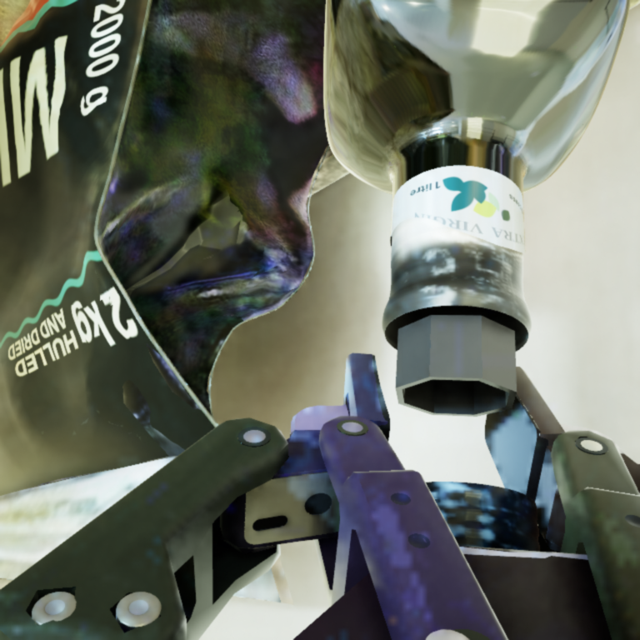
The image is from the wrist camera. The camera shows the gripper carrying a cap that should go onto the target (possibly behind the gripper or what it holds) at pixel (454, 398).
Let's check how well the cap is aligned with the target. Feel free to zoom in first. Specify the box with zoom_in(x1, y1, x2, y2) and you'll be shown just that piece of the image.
zoom_in(370, 300, 610, 540)
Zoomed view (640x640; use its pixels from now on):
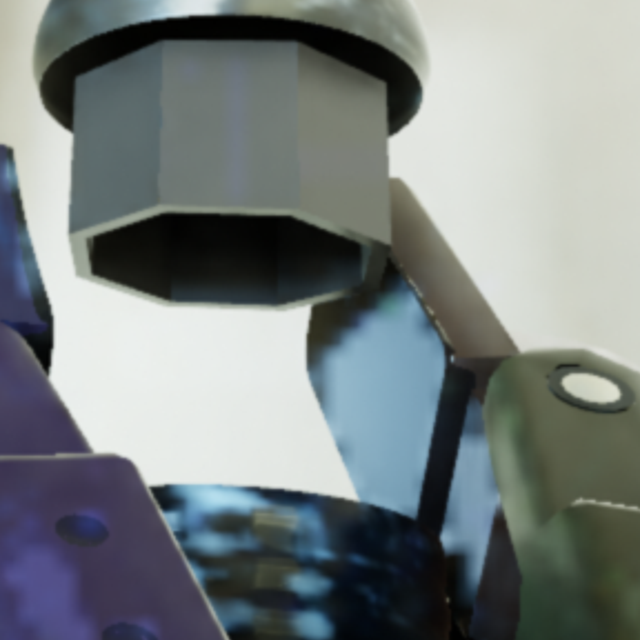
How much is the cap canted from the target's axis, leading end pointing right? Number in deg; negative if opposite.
-1
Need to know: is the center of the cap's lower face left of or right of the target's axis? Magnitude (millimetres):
0 mm
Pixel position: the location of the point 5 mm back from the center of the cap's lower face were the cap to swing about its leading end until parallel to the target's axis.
(223, 609)
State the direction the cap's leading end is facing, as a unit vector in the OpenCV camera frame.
[0.09, -0.87, 0.48]
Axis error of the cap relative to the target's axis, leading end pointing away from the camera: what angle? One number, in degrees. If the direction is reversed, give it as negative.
3
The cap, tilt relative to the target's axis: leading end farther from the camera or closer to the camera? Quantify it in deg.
Farther, 3°
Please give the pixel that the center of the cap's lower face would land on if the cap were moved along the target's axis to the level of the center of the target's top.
(227, 265)
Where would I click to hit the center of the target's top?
(225, 262)
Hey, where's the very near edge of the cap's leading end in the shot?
(224, 483)
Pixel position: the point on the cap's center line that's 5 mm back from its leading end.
(225, 608)
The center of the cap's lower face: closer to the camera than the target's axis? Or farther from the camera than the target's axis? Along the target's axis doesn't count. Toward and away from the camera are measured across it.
Farther
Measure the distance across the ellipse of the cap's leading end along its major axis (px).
433 px
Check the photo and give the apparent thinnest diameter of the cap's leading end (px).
106 px
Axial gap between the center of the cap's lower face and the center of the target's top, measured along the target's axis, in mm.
22 mm
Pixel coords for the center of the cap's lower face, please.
(224, 542)
